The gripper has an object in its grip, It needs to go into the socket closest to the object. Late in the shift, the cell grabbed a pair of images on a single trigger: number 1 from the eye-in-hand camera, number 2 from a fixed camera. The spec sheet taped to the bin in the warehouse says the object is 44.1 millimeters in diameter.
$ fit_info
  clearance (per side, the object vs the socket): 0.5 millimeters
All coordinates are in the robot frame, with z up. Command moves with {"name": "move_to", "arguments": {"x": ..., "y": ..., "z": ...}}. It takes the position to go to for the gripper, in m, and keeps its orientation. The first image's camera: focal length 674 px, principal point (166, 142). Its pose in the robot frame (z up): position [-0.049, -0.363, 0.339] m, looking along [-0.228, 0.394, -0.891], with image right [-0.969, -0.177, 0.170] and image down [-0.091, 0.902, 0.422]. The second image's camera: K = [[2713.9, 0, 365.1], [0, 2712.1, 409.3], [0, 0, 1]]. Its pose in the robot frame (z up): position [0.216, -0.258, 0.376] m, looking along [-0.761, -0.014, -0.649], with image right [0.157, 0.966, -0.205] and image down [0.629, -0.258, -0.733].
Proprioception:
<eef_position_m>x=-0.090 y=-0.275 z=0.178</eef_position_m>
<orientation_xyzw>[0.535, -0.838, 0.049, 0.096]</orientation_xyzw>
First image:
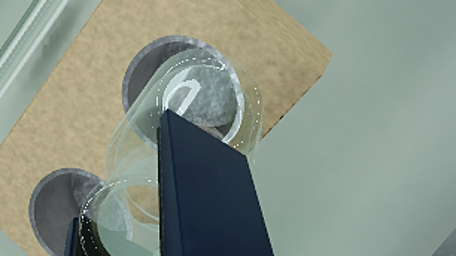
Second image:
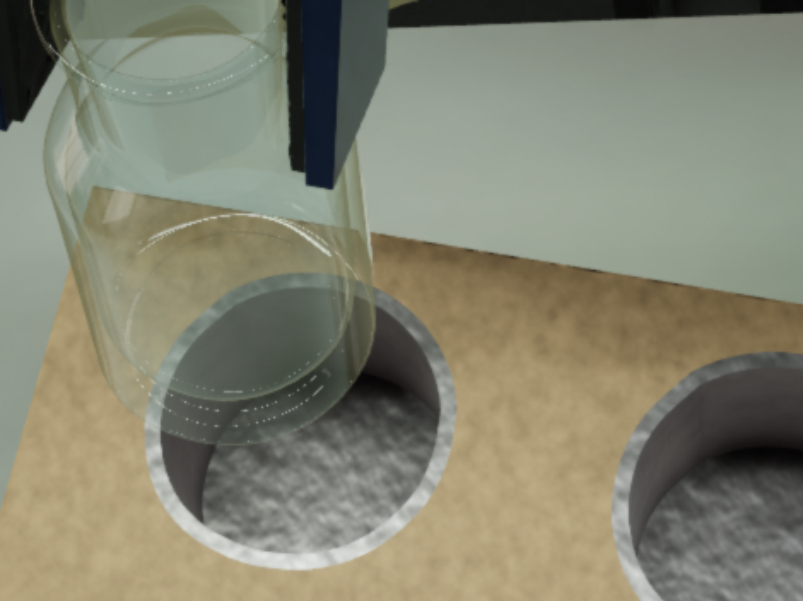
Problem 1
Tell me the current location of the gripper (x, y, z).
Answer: x=-0.090 y=-0.275 z=0.178
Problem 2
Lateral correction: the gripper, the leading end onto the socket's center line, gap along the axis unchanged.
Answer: {"name": "move_to", "arguments": {"x": -0.079, "y": -0.270, "z": 0.172}}
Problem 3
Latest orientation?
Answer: [0.535, -0.838, 0.049, 0.096]
